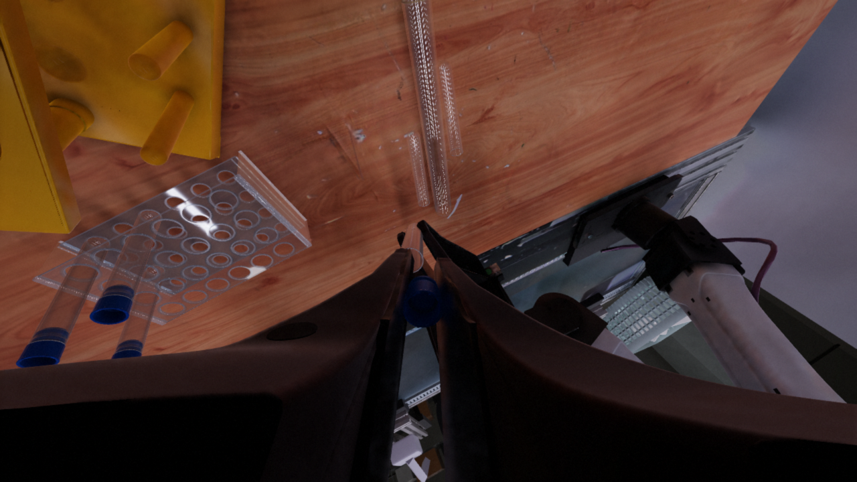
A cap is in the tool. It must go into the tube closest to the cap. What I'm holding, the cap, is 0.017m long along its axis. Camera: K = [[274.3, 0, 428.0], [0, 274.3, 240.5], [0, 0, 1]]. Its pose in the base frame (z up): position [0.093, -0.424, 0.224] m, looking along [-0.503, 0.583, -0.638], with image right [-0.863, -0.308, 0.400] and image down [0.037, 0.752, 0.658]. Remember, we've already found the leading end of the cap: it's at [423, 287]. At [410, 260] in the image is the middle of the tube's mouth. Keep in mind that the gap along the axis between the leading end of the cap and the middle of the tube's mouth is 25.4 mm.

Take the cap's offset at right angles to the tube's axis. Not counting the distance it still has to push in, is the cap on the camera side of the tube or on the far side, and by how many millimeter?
On the far side, 2.2 mm.
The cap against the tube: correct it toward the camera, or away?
toward the camera
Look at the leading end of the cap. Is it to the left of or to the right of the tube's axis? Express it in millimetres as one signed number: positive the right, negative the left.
6.1
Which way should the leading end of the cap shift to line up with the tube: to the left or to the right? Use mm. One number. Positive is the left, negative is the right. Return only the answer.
6.1
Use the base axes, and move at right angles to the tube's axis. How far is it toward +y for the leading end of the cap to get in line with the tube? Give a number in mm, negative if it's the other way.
-0.6
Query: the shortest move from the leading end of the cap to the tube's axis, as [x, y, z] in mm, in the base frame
[5.3, -0.6, -3.6]
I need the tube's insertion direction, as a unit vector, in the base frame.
[-0.48, 0.40, -0.78]
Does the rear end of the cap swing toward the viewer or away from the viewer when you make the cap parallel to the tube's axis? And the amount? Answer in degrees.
toward, 1°
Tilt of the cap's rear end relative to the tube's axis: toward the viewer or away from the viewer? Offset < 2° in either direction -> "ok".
ok
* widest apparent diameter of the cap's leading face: 29 px
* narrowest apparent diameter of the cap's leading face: 27 px
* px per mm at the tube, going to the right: 2.2
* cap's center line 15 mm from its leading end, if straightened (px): [423, 306]
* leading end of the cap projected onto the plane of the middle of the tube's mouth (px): [423, 266]
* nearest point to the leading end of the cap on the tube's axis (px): [407, 281]
